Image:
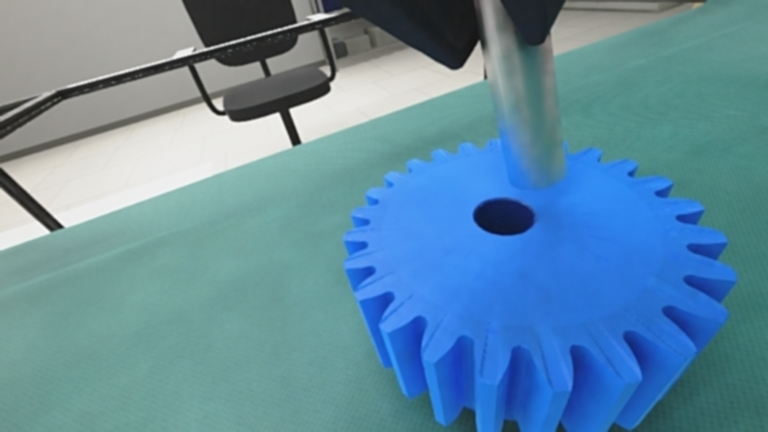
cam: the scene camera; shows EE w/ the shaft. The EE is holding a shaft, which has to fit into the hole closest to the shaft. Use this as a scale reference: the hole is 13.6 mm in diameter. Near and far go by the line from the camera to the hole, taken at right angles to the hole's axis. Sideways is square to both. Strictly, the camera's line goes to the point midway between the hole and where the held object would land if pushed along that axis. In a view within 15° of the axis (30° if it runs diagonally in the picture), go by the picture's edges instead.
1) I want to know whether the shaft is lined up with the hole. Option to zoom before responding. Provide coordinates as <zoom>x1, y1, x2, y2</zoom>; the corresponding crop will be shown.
<zoom>340, 0, 680, 340</zoom>
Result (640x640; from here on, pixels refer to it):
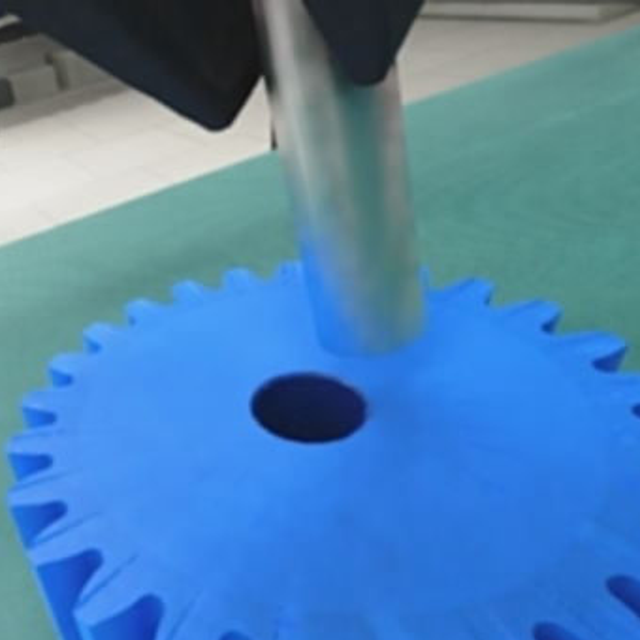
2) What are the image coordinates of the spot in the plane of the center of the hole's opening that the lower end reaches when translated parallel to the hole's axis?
(364, 389)
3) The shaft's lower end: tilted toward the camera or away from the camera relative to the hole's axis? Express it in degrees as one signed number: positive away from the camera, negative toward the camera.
-6.6
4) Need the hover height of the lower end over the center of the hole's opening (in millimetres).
8.4 mm
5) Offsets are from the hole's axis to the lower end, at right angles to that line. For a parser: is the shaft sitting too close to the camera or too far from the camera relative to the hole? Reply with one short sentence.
It is too far from the camera.
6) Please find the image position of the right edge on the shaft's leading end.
(428, 326)
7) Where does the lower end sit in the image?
(371, 334)
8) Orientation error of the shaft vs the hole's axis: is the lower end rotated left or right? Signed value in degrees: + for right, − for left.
13.3
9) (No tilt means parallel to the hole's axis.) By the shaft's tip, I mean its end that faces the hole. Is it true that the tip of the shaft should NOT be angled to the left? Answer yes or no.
no
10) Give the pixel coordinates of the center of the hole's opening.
(308, 404)
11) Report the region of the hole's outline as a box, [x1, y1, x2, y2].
[254, 373, 365, 440]
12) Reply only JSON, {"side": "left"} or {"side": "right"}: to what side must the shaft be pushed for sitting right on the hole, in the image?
{"side": "left"}
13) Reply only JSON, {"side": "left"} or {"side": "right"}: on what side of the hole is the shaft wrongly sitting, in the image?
{"side": "right"}
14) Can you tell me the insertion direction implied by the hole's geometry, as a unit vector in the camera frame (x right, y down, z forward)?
[0.19, 0.77, 0.61]
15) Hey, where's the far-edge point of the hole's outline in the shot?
(313, 373)
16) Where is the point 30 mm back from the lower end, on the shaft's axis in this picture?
(327, 69)
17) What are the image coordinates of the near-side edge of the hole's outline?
(303, 440)
